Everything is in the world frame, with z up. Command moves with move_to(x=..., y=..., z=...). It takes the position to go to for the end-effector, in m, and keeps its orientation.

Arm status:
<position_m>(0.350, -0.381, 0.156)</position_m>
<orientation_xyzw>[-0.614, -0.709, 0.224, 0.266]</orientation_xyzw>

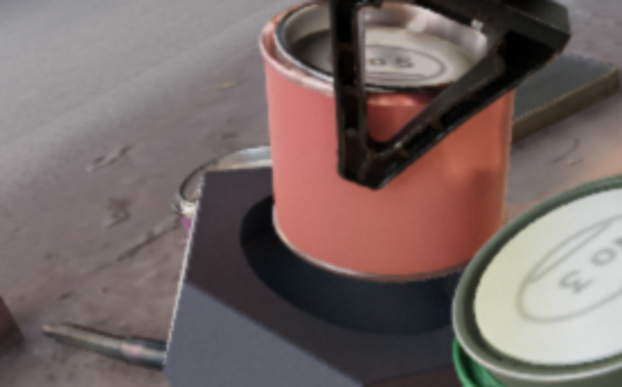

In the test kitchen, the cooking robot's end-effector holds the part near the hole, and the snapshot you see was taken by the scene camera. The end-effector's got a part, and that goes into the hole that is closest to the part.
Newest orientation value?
[-0.614, -0.709, 0.224, 0.266]
